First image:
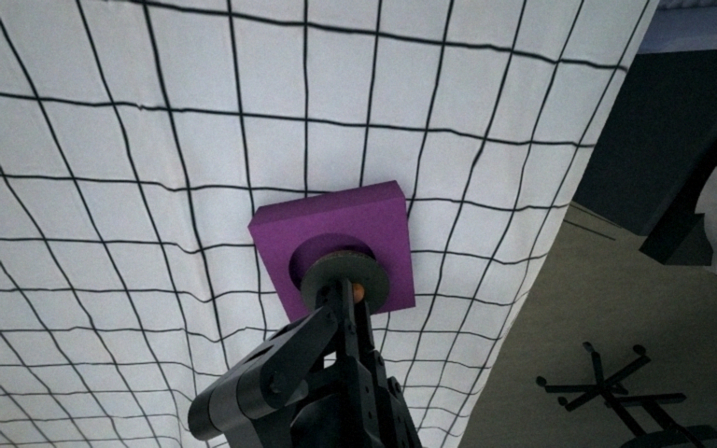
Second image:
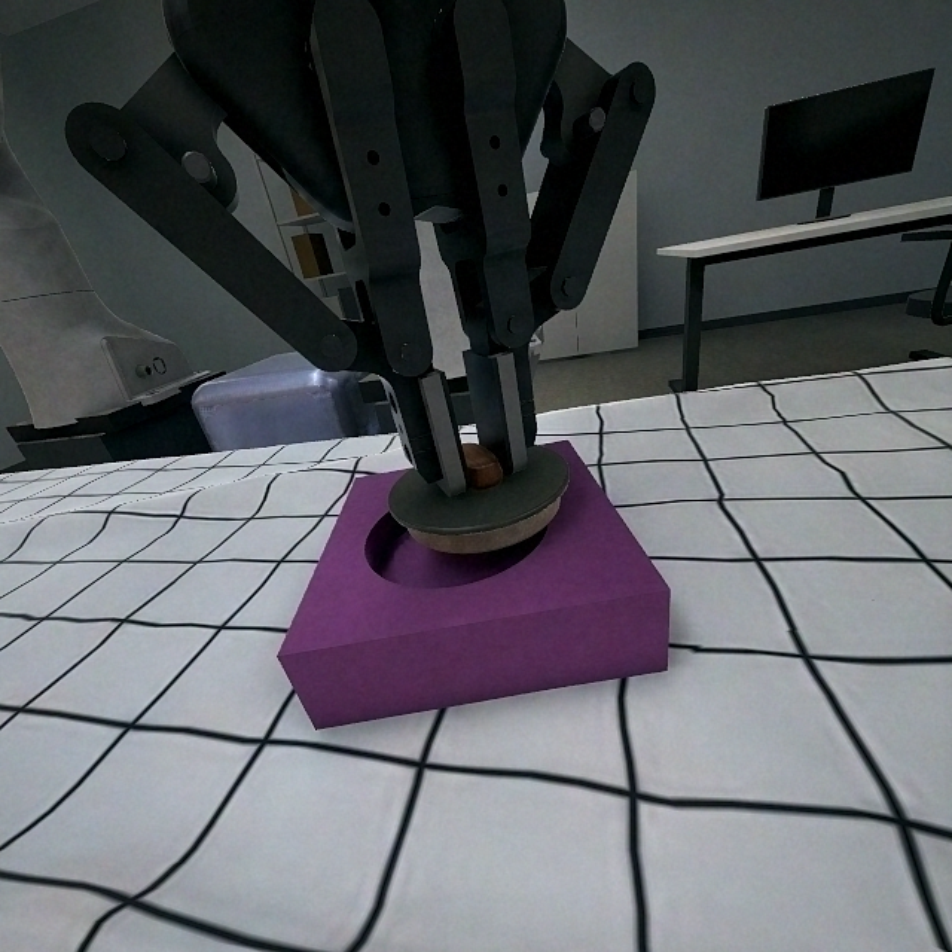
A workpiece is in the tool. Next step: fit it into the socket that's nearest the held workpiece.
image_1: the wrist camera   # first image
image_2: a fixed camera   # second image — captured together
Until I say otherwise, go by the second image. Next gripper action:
Shift the workpiece 10 mm left and 6 mm towards the camera. Then guide it straight in.
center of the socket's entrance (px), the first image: (333, 270)
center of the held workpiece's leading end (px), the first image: (345, 280)
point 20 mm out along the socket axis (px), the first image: (333, 290)
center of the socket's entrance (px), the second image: (455, 525)
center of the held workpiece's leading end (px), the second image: (482, 507)
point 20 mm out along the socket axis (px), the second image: (443, 471)
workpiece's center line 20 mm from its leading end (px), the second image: (472, 455)
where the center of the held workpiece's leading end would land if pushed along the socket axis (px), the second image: (483, 510)
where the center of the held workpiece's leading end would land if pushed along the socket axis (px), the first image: (345, 279)
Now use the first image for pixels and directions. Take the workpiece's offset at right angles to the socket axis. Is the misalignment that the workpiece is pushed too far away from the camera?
Yes
